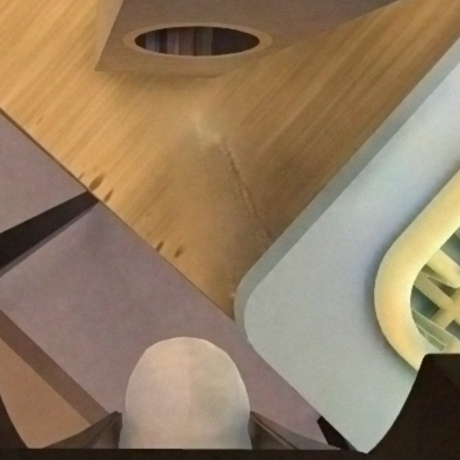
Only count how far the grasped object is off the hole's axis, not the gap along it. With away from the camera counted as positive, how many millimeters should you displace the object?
3.5 mm

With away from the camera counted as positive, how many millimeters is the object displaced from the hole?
-3.5 mm
